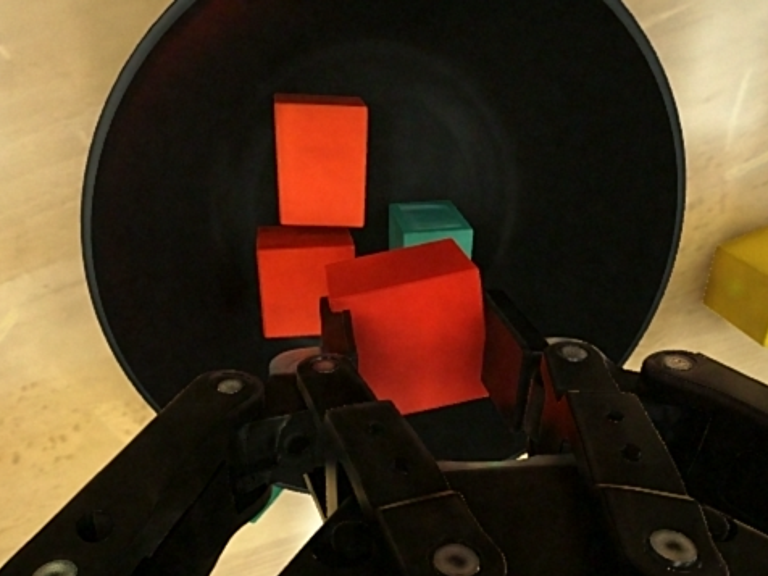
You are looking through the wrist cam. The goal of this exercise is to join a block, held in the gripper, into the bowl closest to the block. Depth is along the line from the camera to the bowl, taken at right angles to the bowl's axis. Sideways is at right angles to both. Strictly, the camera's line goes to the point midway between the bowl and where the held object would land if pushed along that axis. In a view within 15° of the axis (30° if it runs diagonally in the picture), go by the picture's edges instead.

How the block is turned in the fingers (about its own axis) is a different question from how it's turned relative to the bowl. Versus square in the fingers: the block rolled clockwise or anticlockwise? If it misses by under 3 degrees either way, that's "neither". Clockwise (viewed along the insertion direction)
anticlockwise
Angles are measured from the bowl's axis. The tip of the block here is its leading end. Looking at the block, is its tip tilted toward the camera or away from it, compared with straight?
away
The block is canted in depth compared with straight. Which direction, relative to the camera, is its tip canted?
Away from the camera
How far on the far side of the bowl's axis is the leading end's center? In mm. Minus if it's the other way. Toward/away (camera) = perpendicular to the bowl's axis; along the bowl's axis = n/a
8.9
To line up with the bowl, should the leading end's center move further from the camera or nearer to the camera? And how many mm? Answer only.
nearer, 8.9 mm
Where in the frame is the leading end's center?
[399, 309]
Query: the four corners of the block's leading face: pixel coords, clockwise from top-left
[323, 264], [452, 233], [468, 350], [351, 377]
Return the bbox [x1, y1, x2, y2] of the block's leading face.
[323, 233, 468, 377]
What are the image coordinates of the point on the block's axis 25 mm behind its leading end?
[413, 345]
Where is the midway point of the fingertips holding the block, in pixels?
[406, 328]
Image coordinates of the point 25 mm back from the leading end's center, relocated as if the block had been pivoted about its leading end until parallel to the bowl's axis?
[415, 350]
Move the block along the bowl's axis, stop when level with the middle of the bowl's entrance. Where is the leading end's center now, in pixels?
[398, 307]
